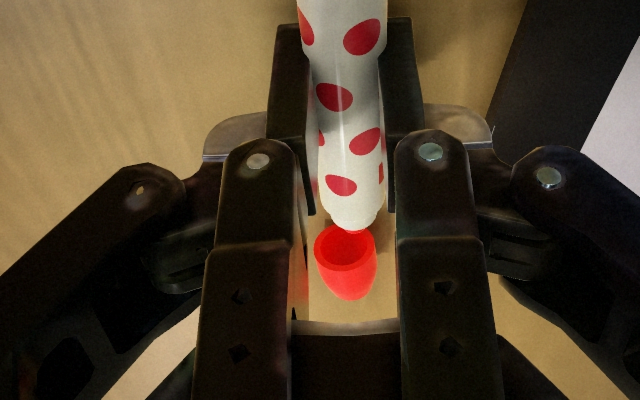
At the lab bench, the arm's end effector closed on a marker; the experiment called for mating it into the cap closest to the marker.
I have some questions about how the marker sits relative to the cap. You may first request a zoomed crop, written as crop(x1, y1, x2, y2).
crop(220, 80, 450, 310)
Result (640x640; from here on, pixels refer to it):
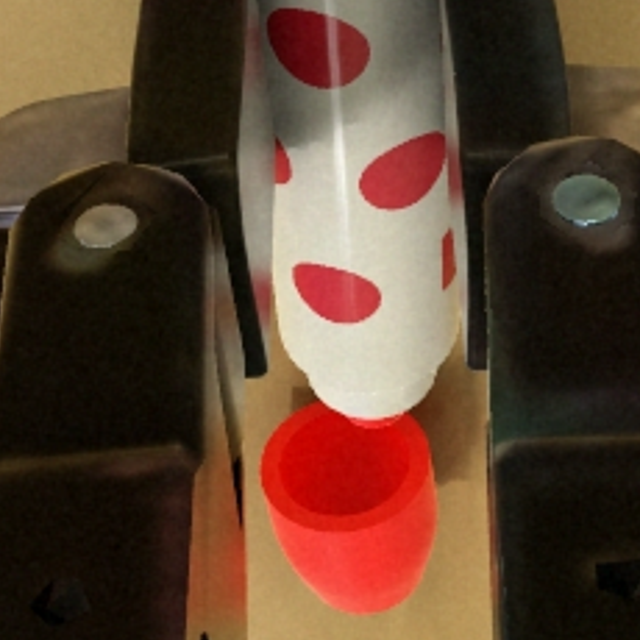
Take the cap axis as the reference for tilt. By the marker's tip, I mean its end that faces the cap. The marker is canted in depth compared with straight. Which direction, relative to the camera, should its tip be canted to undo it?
Toward the camera
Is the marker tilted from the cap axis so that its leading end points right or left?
left
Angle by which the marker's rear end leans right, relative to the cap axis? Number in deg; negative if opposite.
4
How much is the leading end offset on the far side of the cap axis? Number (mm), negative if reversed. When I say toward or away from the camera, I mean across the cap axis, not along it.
1.0
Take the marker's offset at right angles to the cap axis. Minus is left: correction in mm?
-4.0 mm
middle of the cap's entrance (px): (344, 462)
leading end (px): (374, 406)
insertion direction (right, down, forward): [0.15, 0.65, 0.74]
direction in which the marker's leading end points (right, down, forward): [0.07, 0.56, 0.82]
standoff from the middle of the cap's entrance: 6.6 mm
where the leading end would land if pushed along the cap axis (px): (381, 446)
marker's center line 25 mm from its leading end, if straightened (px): (340, 232)
